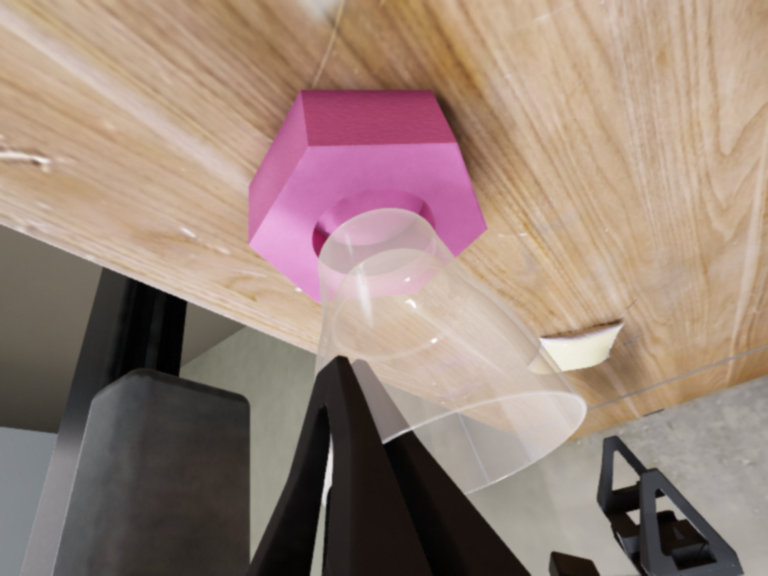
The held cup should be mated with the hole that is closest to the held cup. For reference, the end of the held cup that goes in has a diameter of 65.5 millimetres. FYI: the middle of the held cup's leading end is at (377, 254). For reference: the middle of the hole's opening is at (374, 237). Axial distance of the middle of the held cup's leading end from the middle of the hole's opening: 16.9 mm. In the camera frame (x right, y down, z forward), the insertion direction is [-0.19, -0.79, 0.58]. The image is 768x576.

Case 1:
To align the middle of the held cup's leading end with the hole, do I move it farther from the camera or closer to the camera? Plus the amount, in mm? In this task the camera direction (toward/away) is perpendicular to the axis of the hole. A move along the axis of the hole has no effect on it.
5.6 mm farther
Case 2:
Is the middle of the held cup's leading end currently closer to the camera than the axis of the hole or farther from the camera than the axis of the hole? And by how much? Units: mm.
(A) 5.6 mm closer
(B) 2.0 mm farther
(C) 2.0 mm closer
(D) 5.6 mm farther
A
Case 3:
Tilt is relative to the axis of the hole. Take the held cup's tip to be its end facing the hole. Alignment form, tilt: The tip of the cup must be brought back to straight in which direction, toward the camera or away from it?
The tip must be brought back 4° toward the camera.
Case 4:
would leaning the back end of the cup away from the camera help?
yes
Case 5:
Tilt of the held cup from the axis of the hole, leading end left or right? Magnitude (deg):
6° left
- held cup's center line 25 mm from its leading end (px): (391, 290)
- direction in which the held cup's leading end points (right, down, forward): [-0.27, -0.72, 0.64]
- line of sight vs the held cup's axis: 46°
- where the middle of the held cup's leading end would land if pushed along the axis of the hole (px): (371, 230)
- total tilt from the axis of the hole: 7°
